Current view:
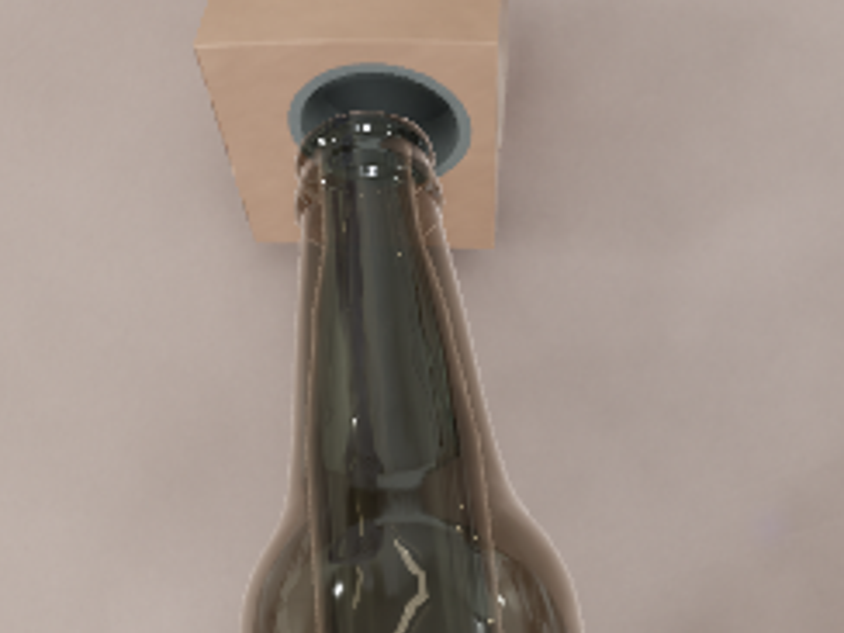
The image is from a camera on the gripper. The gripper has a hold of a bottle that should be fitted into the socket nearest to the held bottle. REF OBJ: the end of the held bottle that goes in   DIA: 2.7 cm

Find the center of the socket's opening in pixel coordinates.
(379, 128)
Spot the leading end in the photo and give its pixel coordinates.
(363, 151)
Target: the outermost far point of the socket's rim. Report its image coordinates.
(371, 178)
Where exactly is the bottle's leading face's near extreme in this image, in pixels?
(370, 106)
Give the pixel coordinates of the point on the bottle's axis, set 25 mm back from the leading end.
(374, 257)
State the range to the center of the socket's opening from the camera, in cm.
19.4 cm
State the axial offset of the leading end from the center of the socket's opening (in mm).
4.4
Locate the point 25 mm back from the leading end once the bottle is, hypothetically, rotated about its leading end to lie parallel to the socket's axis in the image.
(347, 252)
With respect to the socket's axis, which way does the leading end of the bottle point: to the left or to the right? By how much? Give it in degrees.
11° left
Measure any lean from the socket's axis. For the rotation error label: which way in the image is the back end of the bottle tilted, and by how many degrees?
Right, 11°
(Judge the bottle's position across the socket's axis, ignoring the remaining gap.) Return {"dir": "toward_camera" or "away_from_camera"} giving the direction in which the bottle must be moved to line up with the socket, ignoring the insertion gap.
{"dir": "toward_camera"}
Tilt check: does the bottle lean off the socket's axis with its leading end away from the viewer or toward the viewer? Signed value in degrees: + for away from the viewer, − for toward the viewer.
-2
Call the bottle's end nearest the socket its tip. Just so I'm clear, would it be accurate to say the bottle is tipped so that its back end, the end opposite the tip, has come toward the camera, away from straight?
No
